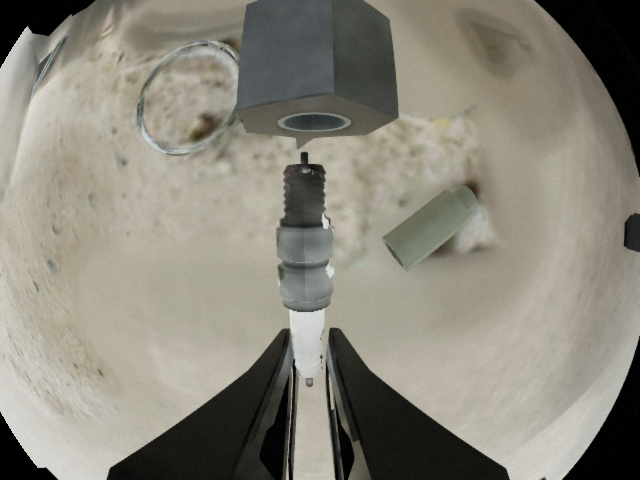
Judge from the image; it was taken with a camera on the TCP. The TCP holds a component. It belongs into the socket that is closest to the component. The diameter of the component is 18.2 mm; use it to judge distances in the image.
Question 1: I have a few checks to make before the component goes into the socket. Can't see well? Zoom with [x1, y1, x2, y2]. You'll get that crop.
[150, 60, 480, 390]
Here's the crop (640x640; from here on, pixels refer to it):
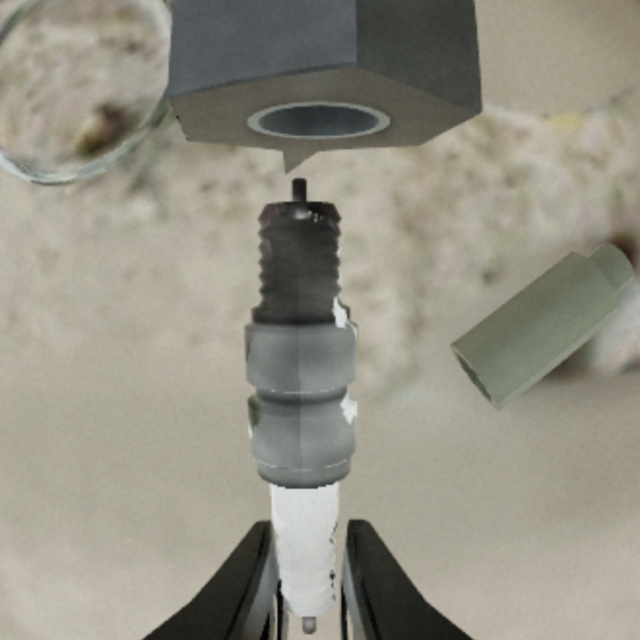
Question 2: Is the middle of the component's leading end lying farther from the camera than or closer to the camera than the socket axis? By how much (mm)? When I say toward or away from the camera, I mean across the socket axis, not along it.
12 mm closer
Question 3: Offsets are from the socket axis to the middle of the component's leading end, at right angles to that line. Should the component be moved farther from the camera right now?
Yes
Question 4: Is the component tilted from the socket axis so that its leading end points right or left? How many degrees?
0°
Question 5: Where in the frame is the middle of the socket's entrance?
(318, 122)
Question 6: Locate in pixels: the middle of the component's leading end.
(299, 176)
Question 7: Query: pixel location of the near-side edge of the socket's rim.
(319, 105)
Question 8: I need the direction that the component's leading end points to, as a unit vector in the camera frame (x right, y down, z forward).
[0.00, -0.98, -0.20]
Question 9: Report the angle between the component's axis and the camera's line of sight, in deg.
81
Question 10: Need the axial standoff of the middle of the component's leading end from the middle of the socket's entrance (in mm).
12
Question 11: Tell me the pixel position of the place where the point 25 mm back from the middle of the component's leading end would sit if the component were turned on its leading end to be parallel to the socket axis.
(300, 332)
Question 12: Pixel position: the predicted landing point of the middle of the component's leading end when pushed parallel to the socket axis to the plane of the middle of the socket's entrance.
(299, 104)
